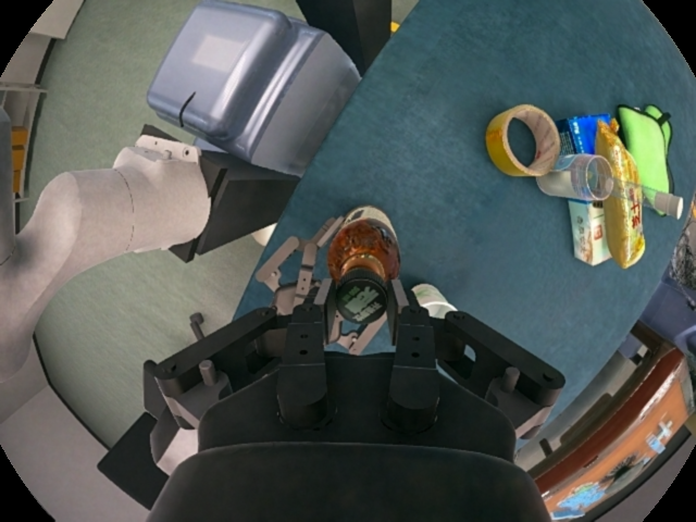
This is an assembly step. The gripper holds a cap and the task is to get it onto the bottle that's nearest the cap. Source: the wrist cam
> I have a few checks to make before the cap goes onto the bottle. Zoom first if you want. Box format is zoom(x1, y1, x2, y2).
zoom(300, 230, 410, 340)
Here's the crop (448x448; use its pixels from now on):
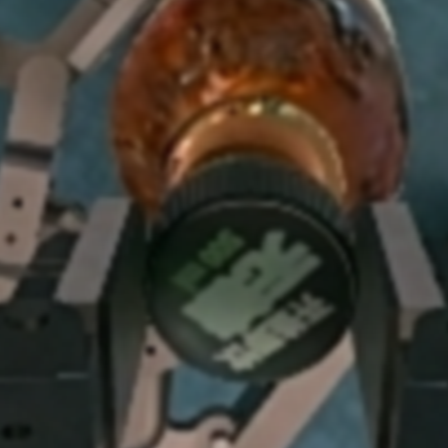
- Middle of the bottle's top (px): (246, 214)
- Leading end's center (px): (250, 248)
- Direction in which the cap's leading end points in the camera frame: [0.06, -0.29, 0.95]
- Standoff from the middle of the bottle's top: 14.3 mm
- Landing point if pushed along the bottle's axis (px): (256, 215)
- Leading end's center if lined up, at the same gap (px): (239, 247)
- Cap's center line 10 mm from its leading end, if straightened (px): (244, 274)
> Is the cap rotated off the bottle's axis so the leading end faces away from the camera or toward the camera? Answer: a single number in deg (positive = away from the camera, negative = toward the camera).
-0.3
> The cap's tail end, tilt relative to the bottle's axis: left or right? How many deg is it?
3.8° right
